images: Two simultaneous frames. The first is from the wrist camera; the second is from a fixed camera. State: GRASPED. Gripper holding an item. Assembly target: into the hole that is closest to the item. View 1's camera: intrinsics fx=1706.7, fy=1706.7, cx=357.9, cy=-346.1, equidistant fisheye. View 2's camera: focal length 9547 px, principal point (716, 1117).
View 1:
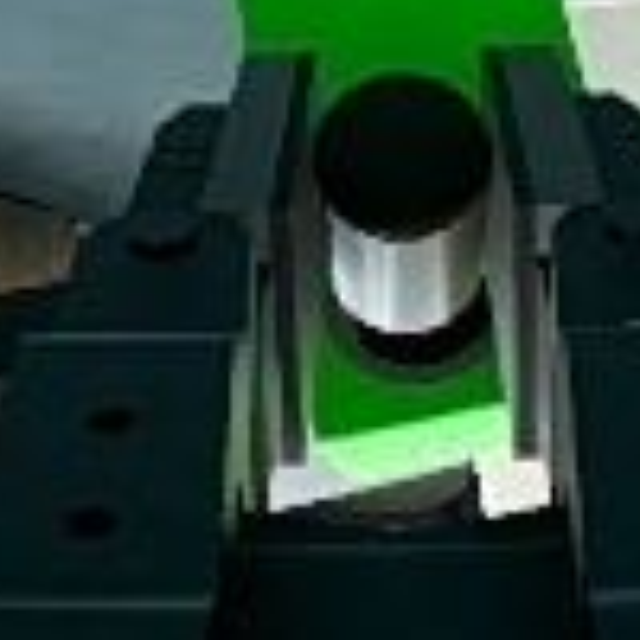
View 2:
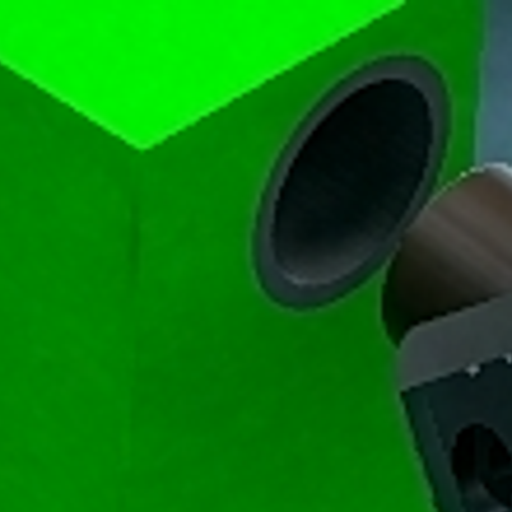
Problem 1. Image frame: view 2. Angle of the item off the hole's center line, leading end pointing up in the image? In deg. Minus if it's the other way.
3
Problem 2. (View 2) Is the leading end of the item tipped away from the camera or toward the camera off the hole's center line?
Away
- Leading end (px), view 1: (405, 257)
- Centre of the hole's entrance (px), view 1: (417, 289)
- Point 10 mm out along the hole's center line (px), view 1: (408, 267)
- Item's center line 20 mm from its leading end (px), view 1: (403, 200)
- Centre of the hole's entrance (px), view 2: (352, 182)
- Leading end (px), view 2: (460, 259)
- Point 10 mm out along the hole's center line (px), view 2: (452, 245)
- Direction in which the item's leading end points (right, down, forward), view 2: [-0.68, -0.52, 0.51]
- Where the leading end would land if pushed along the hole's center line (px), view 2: (352, 192)
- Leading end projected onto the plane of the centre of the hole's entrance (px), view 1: (414, 282)
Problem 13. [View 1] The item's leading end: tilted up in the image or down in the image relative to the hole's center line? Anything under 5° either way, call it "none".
none
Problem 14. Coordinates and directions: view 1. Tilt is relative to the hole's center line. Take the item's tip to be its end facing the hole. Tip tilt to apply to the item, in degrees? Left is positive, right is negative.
-4°
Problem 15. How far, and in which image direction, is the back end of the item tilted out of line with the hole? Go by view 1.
4° to the right
